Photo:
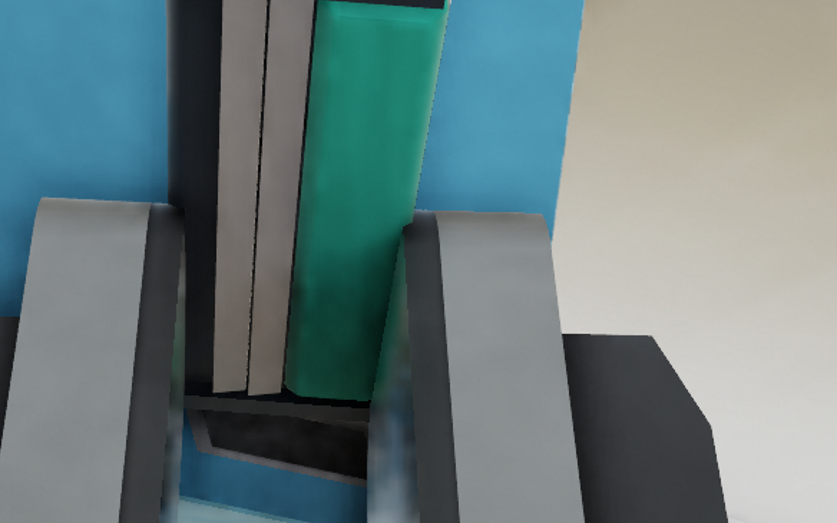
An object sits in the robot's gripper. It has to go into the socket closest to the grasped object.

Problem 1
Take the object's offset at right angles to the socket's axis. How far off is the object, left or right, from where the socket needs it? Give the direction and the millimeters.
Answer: 3.3 mm left

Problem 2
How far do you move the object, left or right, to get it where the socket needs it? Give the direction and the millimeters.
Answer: 3.3 mm right

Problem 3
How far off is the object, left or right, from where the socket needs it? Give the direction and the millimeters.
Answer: 3.3 mm left

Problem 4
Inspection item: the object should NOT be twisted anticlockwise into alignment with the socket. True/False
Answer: True

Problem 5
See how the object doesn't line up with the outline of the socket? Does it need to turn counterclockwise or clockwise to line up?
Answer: clockwise

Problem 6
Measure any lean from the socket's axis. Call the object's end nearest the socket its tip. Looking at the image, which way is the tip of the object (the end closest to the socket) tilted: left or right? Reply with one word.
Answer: right

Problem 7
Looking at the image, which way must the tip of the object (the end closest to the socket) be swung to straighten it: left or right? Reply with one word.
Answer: left

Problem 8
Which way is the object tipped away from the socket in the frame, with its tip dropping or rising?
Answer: dropping

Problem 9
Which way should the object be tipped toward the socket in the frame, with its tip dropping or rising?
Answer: rising

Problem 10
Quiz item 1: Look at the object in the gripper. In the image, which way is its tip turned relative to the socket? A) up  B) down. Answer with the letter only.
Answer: B
